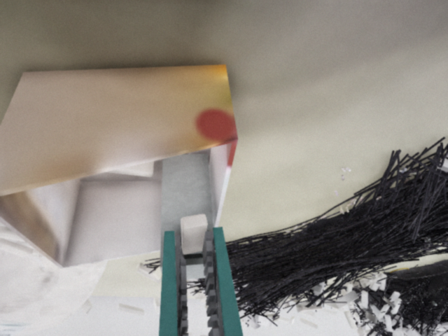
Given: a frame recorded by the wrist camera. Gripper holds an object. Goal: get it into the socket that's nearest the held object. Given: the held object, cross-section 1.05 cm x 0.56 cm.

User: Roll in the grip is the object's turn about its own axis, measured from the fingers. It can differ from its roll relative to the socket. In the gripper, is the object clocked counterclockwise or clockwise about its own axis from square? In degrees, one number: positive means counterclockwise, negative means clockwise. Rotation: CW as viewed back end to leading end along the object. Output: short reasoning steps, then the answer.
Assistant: Across its leading end, its midline runs from (182, 250) to (202, 245)
Square in the fingers, that would run from (182, 248) to (203, 246)
So it's rolled about 7° counterclockwise
=> 7
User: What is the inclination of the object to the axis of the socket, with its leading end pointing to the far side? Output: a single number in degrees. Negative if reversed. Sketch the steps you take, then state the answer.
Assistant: If it were straight, the object would be seen about 19° from end-on
It's seen about 19° from end-on
Its back end leans 19 - 19 = 0°
=> 0
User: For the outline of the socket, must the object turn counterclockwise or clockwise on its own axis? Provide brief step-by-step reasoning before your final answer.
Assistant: Across its leading end, its midline runs from (182, 250) to (202, 245)
Matched to the socket, that would run from (182, 248) to (203, 247)
So it's rolled about 9° counterclockwise
=> Clockwise
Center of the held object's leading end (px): (192, 247)
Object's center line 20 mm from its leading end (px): (193, 232)
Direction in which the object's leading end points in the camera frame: [-0.11, 0.57, 0.82]
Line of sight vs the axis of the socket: 18°
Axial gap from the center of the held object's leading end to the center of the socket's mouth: 0.7 mm
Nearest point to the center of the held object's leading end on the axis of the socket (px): (192, 250)
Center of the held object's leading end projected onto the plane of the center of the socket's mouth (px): (192, 248)
